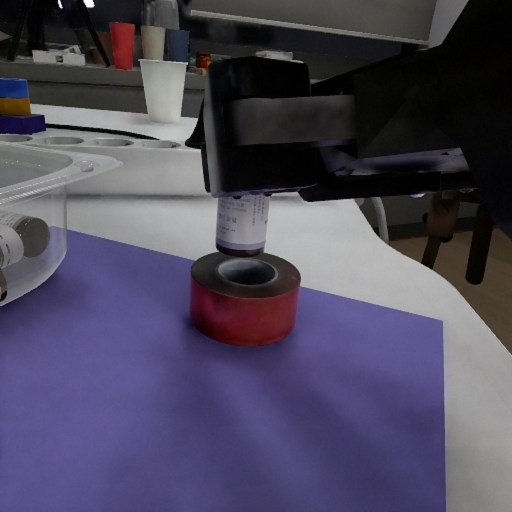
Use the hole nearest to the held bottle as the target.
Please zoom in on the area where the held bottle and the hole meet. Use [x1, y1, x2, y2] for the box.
[180, 140, 330, 290]
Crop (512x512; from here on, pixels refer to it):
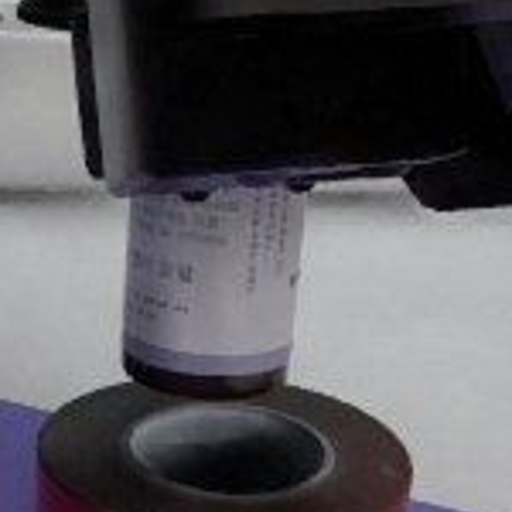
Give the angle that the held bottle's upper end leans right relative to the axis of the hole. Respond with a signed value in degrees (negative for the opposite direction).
0
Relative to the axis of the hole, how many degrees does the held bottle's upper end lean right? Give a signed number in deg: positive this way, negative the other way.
0
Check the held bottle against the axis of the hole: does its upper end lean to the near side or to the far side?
Far side
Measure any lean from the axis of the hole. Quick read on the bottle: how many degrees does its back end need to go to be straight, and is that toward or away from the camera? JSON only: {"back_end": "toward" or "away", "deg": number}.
{"back_end": "toward", "deg": 3}
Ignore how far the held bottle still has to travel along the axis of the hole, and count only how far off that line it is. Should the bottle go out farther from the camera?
No
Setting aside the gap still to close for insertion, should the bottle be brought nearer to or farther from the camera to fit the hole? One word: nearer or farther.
nearer
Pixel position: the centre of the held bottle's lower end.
(204, 374)
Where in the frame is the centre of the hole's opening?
(230, 447)
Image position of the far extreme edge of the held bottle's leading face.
(206, 348)
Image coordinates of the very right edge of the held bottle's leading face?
(287, 381)
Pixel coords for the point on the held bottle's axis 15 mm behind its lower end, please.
(212, 270)
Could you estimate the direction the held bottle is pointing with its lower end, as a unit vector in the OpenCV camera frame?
[-0.09, 0.94, 0.34]
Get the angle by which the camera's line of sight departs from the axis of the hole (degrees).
64°
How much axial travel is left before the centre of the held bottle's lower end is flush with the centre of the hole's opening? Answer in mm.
8.3 mm
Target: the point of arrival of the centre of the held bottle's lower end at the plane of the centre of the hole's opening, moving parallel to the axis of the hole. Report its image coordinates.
(200, 428)
